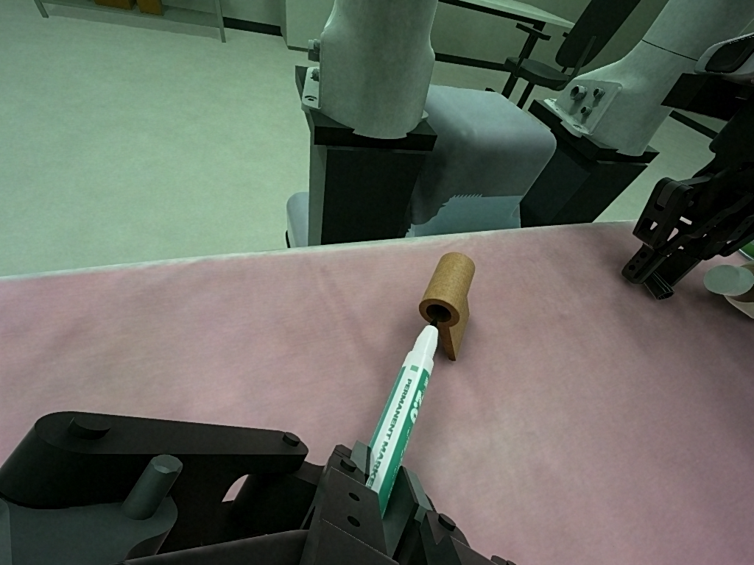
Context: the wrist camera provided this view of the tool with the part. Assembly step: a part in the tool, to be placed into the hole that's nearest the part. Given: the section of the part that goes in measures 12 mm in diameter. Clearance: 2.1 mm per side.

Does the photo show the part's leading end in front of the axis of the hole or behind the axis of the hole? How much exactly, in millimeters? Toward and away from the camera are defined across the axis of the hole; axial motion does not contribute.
Behind, 3 mm

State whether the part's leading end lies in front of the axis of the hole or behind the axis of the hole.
Behind
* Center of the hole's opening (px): (438, 313)
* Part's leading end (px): (435, 318)
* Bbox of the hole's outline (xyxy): [426, 304, 451, 322]
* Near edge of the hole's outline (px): (441, 305)
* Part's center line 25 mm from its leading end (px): (423, 350)
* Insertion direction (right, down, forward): [0.41, -0.65, 0.63]
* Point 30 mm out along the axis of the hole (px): (423, 352)
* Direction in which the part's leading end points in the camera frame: [0.41, -0.65, 0.65]
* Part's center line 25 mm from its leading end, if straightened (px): (423, 350)
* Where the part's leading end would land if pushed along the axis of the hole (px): (436, 316)
